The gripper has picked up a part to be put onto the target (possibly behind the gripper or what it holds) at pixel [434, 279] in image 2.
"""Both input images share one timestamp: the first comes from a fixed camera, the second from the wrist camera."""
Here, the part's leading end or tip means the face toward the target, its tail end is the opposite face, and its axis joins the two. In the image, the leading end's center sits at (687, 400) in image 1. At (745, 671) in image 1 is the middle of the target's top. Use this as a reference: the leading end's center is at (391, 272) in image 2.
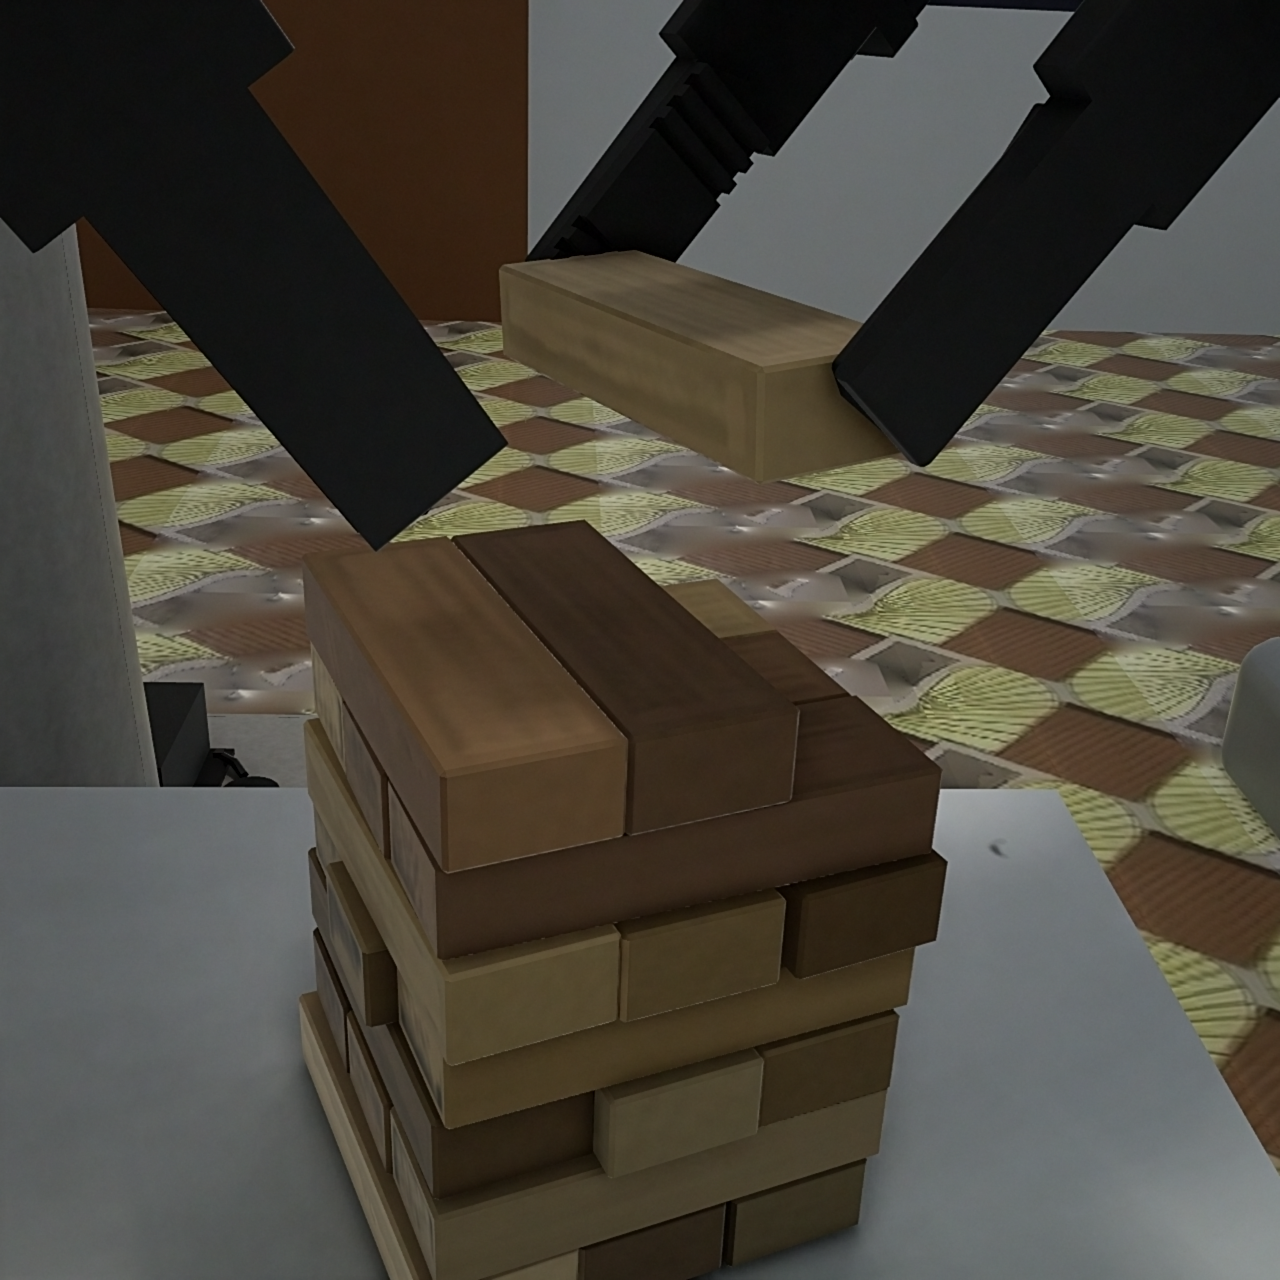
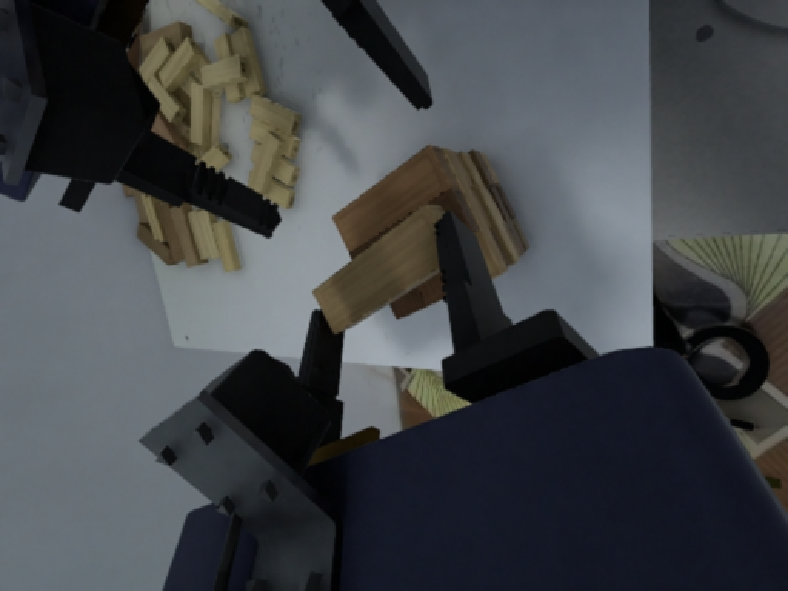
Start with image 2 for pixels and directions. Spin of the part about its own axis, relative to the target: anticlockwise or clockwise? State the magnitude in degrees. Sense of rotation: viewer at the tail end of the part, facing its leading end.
anticlockwise, 6 degrees
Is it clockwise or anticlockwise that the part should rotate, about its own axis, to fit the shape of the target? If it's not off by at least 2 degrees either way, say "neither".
clockwise
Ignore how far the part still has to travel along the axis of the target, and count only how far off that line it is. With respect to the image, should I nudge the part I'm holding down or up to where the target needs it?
down
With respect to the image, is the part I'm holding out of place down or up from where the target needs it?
up
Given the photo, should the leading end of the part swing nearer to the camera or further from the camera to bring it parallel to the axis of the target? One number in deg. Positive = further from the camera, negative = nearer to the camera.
-1
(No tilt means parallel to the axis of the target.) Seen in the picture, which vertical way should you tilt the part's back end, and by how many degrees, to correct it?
Down, 3°
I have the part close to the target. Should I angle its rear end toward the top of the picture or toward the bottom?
Bottom
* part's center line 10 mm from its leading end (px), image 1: (687, 323)
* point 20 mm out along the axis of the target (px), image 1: (754, 540)
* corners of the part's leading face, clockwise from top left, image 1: (501, 356), (635, 337), (918, 454), (758, 487)
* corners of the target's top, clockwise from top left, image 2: (408, 268), (443, 249), (462, 290), (426, 306)
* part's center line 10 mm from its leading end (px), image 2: (378, 275)
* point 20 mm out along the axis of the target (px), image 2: (417, 286)
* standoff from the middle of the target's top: 4.0 cm
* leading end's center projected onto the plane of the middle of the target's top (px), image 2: (429, 259)
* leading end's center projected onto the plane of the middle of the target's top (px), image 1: (673, 676)
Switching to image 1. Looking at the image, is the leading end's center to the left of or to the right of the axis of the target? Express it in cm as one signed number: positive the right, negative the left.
-1.0
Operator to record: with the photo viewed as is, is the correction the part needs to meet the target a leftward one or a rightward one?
Rightward
